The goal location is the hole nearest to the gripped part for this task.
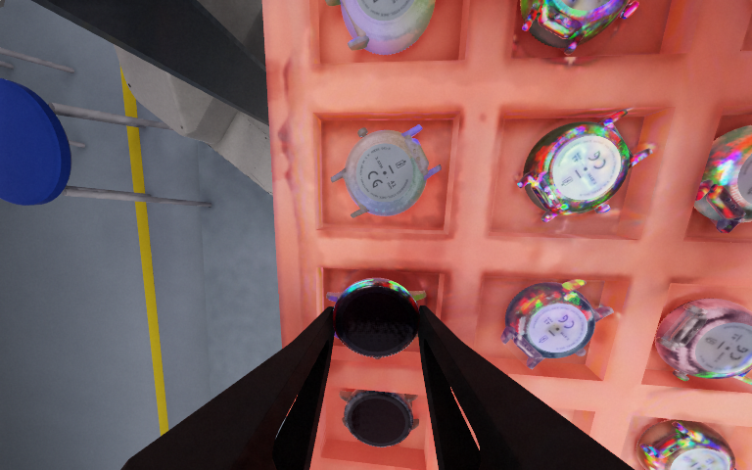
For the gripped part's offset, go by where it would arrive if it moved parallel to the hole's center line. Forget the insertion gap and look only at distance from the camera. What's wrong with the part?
Too close to the camera.
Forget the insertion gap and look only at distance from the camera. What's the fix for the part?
Move it away from the camera.
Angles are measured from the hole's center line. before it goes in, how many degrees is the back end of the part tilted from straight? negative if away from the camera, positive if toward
-3°
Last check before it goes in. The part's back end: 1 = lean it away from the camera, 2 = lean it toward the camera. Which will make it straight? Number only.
2
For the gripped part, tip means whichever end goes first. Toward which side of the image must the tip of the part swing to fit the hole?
Right
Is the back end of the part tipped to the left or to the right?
right
